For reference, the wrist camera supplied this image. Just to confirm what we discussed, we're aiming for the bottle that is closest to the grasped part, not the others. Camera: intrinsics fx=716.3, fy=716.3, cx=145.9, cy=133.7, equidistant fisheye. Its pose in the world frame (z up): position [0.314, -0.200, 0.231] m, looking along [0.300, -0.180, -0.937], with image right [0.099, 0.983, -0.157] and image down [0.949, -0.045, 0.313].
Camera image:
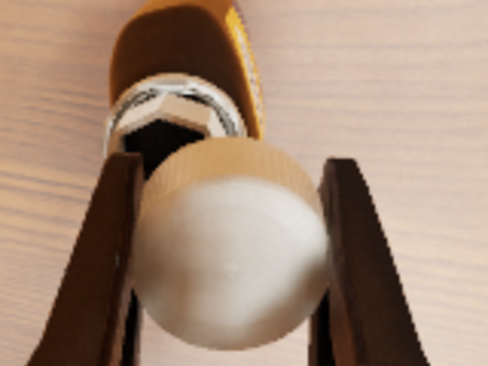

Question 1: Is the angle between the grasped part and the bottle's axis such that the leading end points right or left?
left
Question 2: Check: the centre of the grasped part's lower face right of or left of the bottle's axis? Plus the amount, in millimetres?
right, 12.9 mm
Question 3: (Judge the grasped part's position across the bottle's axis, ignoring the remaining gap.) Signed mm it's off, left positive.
-12.9 mm
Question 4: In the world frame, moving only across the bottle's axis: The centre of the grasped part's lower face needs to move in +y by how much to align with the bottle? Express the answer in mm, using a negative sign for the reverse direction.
-12.9
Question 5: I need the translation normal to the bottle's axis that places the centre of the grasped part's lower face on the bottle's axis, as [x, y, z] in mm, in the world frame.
[-1.9, -12.9, 0.0]
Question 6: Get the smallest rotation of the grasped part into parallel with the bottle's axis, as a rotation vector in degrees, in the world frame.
[3, -1, 0]
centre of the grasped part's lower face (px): (229, 223)
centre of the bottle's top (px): (164, 173)
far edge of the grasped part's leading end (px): (208, 300)
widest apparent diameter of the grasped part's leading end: 185 px
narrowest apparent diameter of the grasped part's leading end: 166 px
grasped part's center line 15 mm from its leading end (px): (230, 269)
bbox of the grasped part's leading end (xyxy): [137, 135, 322, 302]
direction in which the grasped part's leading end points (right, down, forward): [0.10, -0.32, 0.94]
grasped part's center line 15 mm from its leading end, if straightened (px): (224, 269)
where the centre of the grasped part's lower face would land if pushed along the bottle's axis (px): (234, 180)
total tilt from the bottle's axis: 4 degrees
